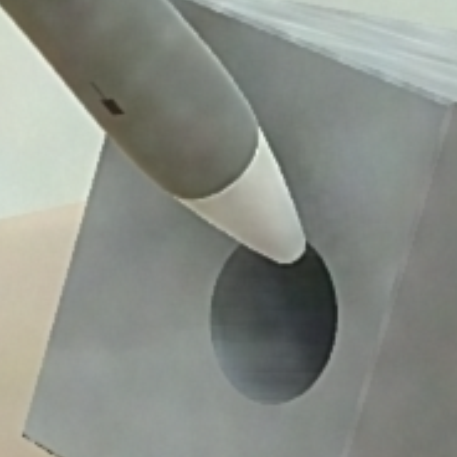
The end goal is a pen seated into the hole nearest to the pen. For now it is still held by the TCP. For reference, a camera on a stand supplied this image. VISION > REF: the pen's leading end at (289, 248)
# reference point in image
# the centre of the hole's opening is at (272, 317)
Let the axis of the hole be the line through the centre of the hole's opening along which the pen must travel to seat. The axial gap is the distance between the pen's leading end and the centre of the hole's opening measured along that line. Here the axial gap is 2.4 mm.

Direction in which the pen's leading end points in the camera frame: [0.46, 0.52, 0.72]
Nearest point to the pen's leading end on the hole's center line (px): (254, 316)
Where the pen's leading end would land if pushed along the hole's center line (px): (307, 250)

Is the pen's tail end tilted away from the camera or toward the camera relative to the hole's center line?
Toward

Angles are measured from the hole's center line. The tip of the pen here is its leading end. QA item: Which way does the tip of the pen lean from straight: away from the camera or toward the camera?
The tip leans 10° away from the camera.

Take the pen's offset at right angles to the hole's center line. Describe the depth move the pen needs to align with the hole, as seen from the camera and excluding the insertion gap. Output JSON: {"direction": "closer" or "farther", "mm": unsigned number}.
{"direction": "farther", "mm": 4}

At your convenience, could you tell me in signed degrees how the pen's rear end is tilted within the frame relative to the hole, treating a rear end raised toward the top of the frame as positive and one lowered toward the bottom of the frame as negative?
+29°

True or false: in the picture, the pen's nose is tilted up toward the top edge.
False
